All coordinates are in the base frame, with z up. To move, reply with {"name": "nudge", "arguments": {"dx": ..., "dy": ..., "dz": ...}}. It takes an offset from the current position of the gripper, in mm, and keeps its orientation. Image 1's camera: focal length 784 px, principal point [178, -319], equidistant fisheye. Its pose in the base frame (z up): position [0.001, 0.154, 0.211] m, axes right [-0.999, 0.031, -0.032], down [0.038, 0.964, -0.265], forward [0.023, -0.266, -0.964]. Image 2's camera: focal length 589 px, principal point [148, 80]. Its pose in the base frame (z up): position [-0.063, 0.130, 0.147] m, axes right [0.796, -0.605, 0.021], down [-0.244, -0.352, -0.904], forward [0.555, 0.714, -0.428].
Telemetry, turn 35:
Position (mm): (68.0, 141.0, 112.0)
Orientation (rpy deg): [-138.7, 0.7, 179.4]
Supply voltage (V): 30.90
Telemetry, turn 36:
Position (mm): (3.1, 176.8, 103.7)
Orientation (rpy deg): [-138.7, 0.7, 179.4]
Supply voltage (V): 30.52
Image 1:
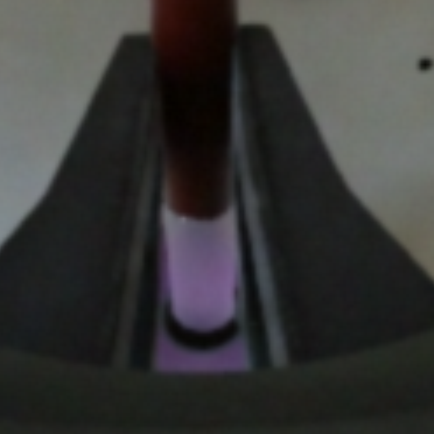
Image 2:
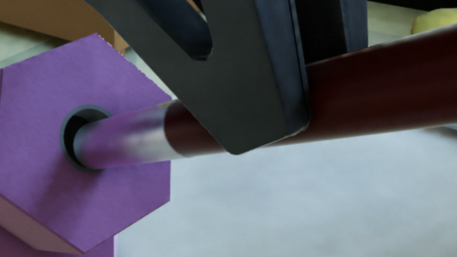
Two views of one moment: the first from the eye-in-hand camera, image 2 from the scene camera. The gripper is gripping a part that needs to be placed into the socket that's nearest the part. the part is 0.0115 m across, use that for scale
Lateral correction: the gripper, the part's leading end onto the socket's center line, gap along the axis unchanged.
{"name": "nudge", "arguments": {"dx": 0.2, "dy": 1.1, "dz": 1.7}}

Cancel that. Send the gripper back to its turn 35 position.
{"name": "nudge", "arguments": {"dx": 64.9, "dy": -35.8, "dz": 8.3}}

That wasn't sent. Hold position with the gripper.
{"name": "nudge", "arguments": {"dx": 0.0, "dy": 0.0, "dz": 0.0}}
